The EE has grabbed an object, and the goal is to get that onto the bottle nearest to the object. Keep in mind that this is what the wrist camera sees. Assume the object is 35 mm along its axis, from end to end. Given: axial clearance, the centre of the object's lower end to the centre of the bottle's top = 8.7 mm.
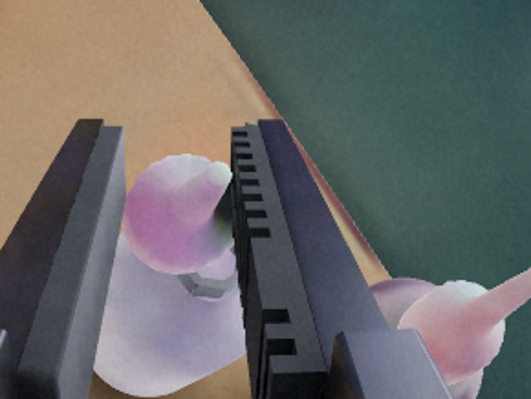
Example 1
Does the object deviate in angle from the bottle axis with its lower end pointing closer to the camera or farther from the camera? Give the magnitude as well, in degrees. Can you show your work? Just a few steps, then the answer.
If it were straight, the object would be seen about 23° from end-on
It's seen about 10° from end-on
Its rear end leans 23 - 10 = 13° closer to the camera, so its lower end points farther from the camera
So: 13° farther
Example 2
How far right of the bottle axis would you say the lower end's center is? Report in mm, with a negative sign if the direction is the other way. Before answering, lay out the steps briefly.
Lower end at (175, 220), bottle at (215, 252)
Gap along the axis ≈ 8.7 mm
Pushed straight on, it lands at (169, 239)
Its miss has a component of 46.6 px left
Scale that way ≈ 6.13 px/mm
Offset = 46.6 / 6.13 = 7.6 mm
So: -7.6
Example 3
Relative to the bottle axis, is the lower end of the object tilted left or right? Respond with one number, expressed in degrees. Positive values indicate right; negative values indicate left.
-5
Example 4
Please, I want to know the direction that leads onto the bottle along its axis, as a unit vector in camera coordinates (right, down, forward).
[-0.13, 0.46, 0.88]
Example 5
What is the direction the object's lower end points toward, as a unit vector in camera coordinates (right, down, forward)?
[-0.14, 0.24, 0.96]
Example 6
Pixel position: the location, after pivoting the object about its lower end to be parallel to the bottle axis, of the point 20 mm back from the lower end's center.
(192, 161)
